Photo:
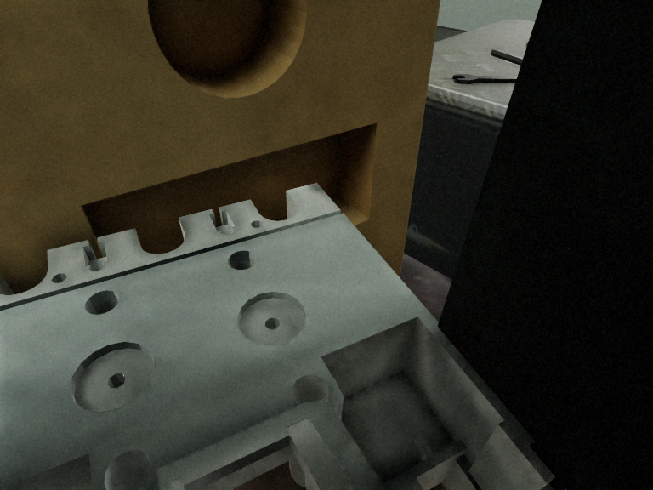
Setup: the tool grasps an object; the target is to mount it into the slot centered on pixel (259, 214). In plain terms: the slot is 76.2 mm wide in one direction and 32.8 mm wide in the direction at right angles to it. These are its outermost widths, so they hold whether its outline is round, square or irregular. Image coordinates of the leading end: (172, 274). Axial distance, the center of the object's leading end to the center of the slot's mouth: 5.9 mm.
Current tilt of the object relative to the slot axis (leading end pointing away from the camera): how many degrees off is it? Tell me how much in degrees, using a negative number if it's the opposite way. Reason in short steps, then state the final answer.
Leading end at (172, 274)
30 mm back along its center line: (206, 376)
If it were straight, that would be at (222, 363)
The difference has a component of 1.7 px away from the camera
At about 3.32 px/mm, that's 1.7 / 3.32 = 0.5 mm
Its back end leans asin(0.5 / 30) = 1° that way, so its leading end points towards the camera
Answer: -1
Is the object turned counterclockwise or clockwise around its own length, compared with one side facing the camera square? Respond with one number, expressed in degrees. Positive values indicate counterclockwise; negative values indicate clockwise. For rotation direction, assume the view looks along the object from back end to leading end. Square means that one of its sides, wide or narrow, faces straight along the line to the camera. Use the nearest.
-1
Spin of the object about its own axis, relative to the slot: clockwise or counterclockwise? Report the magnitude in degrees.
0°
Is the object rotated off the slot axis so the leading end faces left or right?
Right
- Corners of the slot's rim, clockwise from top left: (80, 205), (376, 122), (369, 219), (127, 316)
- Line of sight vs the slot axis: 40°
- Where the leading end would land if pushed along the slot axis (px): (164, 260)
